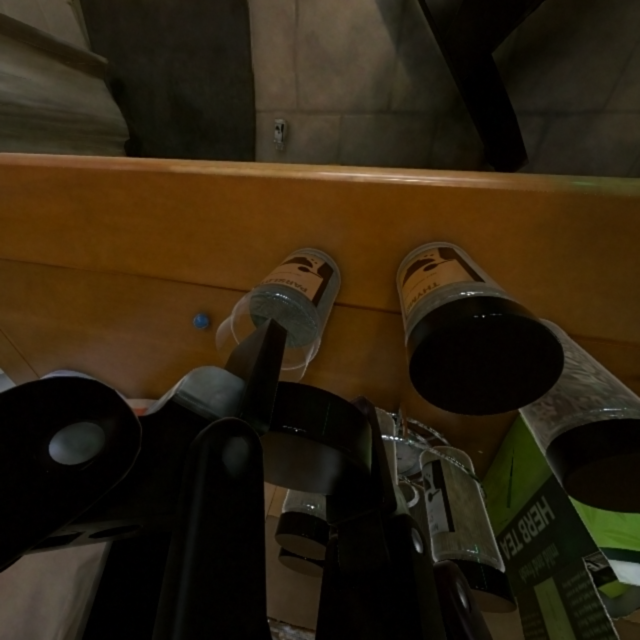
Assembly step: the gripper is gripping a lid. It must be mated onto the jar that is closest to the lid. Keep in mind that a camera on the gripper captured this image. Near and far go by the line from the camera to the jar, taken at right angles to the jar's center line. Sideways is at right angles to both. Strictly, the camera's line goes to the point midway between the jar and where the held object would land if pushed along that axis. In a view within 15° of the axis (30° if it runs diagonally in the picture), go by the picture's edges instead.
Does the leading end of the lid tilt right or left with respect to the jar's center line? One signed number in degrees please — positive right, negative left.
-5

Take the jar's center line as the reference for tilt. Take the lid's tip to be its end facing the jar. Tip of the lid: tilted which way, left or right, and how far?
5° to the left

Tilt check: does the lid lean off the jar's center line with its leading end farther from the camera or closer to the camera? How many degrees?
closer, 6 deg

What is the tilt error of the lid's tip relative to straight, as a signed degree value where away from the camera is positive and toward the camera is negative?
-6°
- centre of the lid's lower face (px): [300, 423]
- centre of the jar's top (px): [272, 335]
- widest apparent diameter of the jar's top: 94 px
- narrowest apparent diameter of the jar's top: 70 px
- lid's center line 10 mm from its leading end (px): [292, 457]
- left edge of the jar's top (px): [229, 315]
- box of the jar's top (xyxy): [229, 293, 318, 370]
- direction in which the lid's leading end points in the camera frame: [0.17, -0.63, 0.76]
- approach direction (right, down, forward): [0.21, -0.51, 0.83]
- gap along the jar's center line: 3.87 cm
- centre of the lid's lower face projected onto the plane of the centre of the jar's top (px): [324, 348]
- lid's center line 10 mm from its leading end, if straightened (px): [290, 454]
